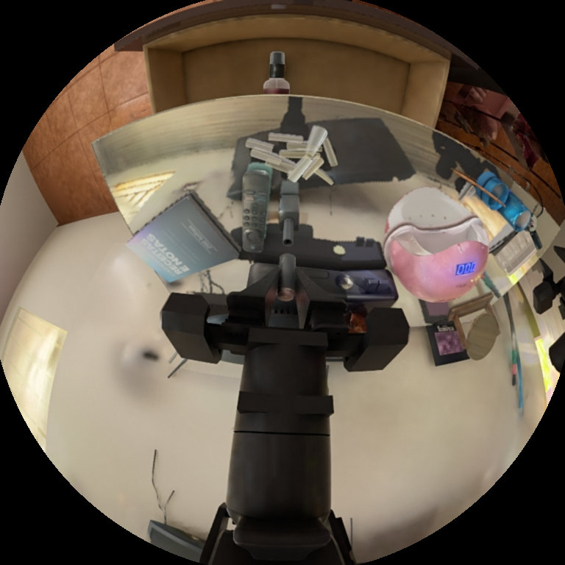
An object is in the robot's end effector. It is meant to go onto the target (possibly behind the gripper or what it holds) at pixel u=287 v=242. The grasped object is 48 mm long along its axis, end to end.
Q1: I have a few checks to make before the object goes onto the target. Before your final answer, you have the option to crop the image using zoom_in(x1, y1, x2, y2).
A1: zoom_in(240, 220, 340, 320)
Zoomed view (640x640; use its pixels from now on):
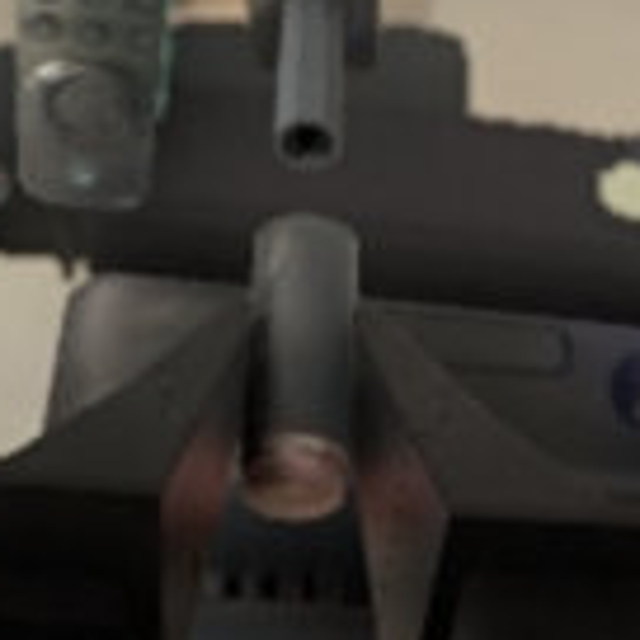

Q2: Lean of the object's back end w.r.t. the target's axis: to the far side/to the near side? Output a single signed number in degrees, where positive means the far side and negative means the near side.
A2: 7

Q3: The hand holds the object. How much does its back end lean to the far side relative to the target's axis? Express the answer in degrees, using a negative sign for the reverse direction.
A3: 7
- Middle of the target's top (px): (307, 144)
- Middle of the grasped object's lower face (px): (306, 244)
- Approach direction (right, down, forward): [0.05, -0.81, 0.59]
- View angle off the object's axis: 54°
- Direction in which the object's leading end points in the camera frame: [0.06, -0.87, 0.49]
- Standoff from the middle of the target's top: 23 mm
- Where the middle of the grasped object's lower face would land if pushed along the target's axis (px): (310, 151)
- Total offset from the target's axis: 2 mm
